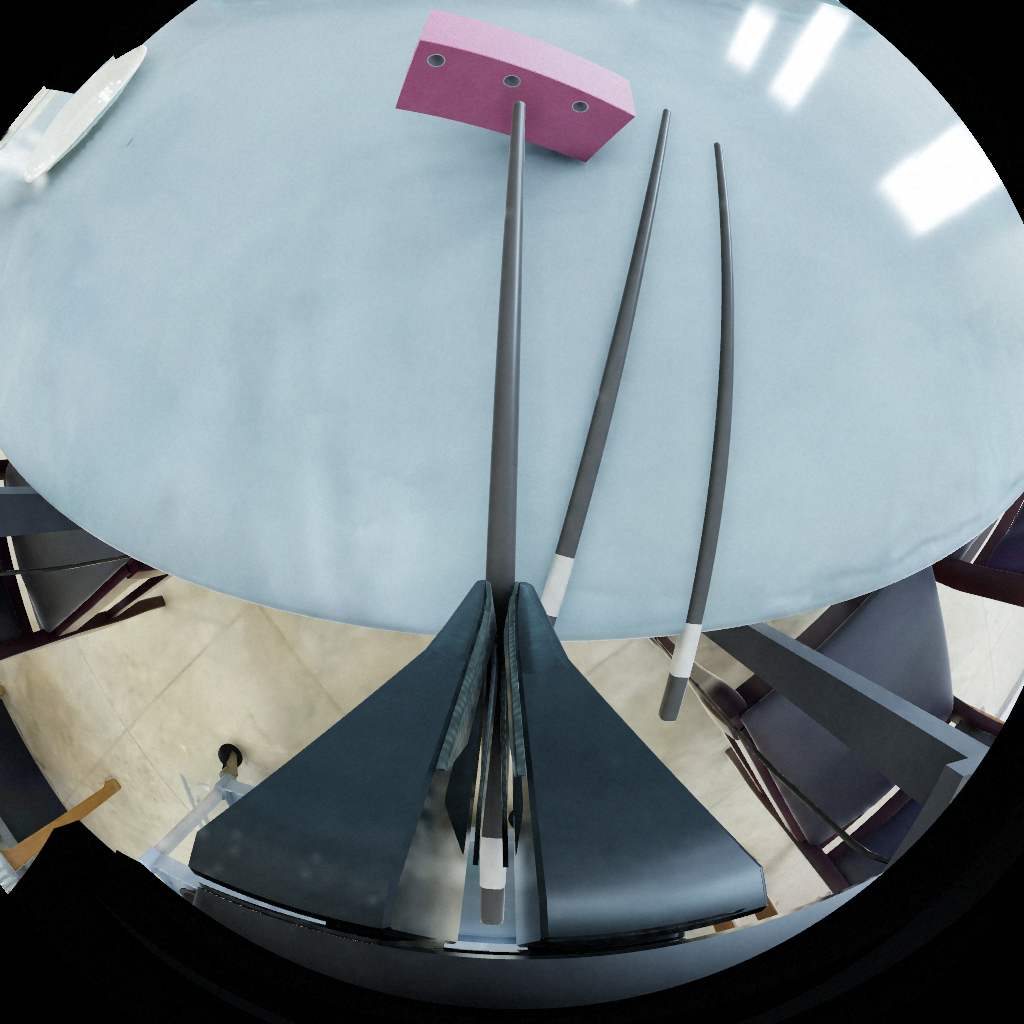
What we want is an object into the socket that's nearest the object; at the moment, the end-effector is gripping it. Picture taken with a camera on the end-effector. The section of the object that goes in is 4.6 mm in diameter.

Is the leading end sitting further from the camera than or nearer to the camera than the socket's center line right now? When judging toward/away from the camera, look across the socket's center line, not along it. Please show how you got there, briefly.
Leading end at (519, 103), socket at (511, 81)
Gap along the axis ≈ 11.9 mm
Pushed straight in, it lands at (519, 86)
Its miss has a component of 5.0 px further from the camera
Scale that way ≈ 1.89 px/mm
Offset = 5.0 / 1.89 = 2.6 mm
Answer: further
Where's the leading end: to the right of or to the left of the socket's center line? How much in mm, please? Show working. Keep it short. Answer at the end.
Leading end at (519, 103), socket at (511, 81)
Gap along the axis ≈ 11.9 mm
Pushed straight in, it lands at (519, 86)
Its miss has a component of 8.3 px to the right
Scale that way ≈ 2.75 px/mm
Offset = 8.3 / 2.75 = 3.0 mm
Answer: right, 3.0 mm
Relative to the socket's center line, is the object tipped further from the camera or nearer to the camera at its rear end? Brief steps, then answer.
Leading end at (519, 103)
50 mm back along its center line: (515, 192)
If it were straight, that would be at (514, 199)
The difference has a component of 7.1 px nearer to the camera
At about 1.95 px/mm, that's 7.1 / 1.95 = 3.6 mm
Its rear end leans asin(3.6 / 50) = 4° that way, so its leading end points further from the camera
Answer: nearer
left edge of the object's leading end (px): (512, 103)
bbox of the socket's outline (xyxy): [504, 75, 519, 86]
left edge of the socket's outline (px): (504, 80)
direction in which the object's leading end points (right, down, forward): [0.03, -1.00, 0.03]
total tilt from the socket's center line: 4 deg
